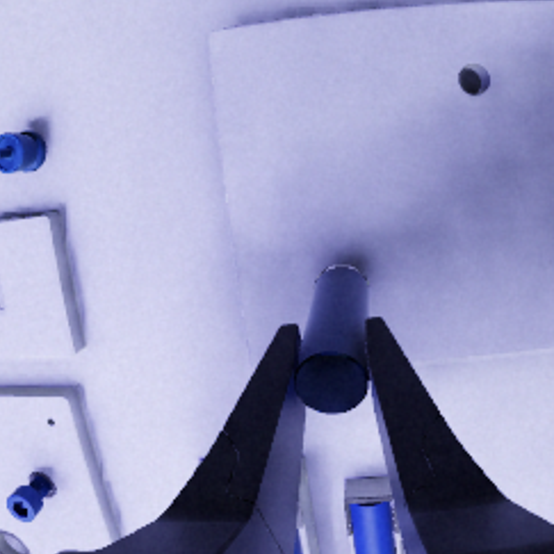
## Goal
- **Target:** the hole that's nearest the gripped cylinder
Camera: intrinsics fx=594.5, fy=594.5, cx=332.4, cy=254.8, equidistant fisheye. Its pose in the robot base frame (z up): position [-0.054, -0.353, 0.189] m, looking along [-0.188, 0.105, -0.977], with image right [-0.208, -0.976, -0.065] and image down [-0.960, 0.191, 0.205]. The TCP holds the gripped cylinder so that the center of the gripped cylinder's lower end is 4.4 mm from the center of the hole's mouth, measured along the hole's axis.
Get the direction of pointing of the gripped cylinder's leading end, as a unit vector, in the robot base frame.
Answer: [0.14, -0.02, -0.99]
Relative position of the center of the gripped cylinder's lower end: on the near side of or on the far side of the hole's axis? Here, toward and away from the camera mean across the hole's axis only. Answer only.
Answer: Near side
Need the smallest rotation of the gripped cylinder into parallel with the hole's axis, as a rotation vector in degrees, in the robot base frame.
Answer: [1, 8, 0]
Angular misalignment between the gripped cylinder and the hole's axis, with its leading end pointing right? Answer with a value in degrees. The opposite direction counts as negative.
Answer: -2
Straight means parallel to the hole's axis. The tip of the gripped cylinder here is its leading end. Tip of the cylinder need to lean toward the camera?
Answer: No
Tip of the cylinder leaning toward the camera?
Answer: Yes
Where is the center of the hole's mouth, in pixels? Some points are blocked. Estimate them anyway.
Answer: (341, 292)
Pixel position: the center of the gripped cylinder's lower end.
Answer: (341, 291)
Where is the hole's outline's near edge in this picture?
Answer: (347, 265)
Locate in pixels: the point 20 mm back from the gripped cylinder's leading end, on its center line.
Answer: (338, 323)
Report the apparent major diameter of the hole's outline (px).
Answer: 57
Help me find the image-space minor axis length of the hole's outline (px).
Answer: 54
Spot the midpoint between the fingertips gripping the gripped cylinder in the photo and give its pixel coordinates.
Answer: (327, 334)
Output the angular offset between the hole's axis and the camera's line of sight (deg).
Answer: 16
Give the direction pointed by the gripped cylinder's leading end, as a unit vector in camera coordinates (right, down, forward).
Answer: [0.06, -0.35, 0.94]
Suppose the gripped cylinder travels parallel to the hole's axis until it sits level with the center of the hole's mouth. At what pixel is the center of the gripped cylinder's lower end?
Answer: (342, 287)
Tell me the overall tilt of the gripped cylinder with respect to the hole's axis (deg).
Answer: 8
